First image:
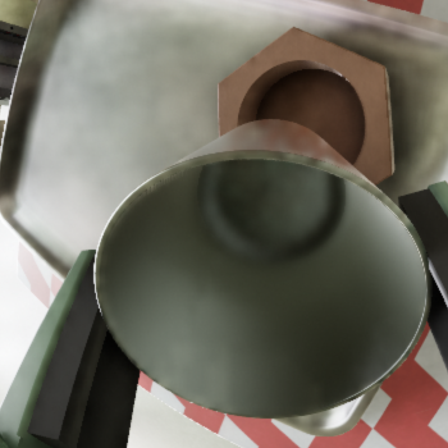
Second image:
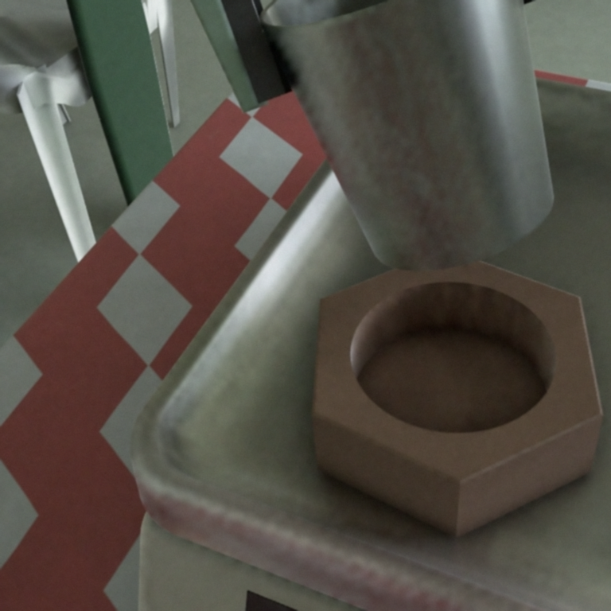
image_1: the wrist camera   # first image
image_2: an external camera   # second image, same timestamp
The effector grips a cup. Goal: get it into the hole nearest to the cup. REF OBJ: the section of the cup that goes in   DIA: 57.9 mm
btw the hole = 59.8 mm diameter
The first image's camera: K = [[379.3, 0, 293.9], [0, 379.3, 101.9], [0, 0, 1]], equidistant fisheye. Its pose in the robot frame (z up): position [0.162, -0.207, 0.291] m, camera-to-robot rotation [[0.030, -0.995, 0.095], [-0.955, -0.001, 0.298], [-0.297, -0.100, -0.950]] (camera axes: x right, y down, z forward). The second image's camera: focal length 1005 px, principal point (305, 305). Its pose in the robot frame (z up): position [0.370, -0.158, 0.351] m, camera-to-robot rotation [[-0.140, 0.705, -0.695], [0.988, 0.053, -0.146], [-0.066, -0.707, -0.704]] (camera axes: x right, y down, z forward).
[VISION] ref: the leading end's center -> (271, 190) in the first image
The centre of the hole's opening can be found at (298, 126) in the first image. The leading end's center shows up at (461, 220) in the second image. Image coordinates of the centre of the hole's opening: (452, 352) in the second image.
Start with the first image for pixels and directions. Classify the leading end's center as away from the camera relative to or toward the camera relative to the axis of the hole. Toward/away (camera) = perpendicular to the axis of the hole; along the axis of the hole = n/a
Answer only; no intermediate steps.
away
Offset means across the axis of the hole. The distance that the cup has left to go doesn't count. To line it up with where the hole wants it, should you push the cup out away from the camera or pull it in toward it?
Pull in
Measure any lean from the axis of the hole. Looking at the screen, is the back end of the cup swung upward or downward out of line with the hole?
downward
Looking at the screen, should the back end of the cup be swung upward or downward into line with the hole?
upward
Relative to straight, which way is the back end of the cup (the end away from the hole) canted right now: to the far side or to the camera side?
Camera side
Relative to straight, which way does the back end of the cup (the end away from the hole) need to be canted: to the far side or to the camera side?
Far side
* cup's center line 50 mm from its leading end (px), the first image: (265, 257)
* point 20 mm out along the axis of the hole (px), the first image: (283, 124)
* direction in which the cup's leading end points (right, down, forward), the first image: [-0.02, -0.12, 0.99]
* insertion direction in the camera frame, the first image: [0.30, 0.10, 0.95]
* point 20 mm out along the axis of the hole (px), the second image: (454, 304)
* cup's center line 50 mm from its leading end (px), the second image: (410, 61)
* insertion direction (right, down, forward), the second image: [0.07, 0.71, 0.70]
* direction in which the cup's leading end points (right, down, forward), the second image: [0.35, 0.82, 0.46]
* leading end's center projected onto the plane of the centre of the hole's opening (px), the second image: (457, 292)
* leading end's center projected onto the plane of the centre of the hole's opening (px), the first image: (295, 182)
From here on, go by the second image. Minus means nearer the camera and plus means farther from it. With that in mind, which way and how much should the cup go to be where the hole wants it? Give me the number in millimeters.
-25.2 mm
